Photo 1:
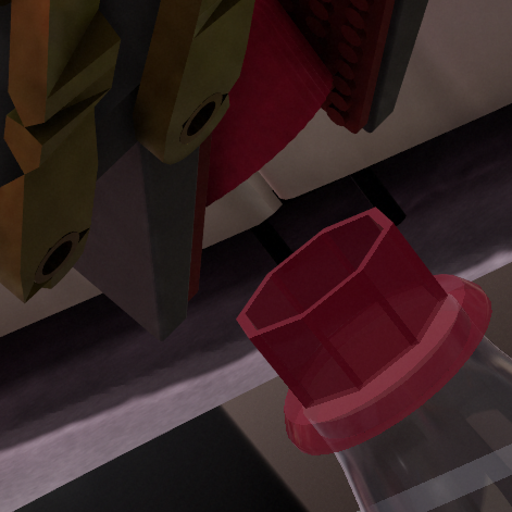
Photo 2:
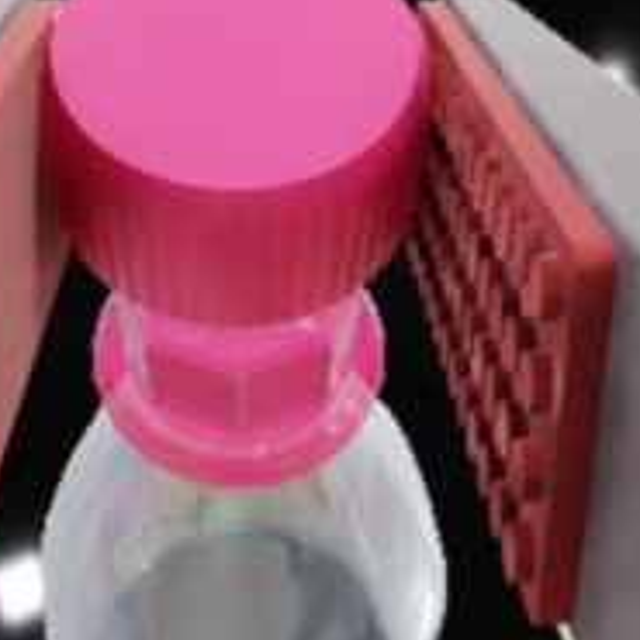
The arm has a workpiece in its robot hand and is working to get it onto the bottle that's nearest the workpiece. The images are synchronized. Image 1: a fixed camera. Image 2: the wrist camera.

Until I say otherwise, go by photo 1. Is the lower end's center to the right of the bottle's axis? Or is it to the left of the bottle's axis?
right
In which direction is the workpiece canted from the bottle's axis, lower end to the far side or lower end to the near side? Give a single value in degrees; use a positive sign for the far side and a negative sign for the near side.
0
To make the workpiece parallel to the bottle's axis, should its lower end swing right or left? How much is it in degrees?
1 deg right
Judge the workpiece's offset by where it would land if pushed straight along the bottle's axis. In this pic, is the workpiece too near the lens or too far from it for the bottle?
Too near
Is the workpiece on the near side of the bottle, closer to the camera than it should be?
Yes
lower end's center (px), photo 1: (232, 149)
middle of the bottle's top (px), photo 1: (313, 271)
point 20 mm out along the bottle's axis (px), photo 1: (218, 151)
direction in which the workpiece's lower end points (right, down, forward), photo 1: [0.59, 0.71, 0.39]
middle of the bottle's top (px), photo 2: (238, 266)
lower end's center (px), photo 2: (236, 173)
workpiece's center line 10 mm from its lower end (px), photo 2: (235, 96)
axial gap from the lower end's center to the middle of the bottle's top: 19.9 mm
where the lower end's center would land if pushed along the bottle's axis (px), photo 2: (238, 298)
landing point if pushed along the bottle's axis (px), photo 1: (327, 271)
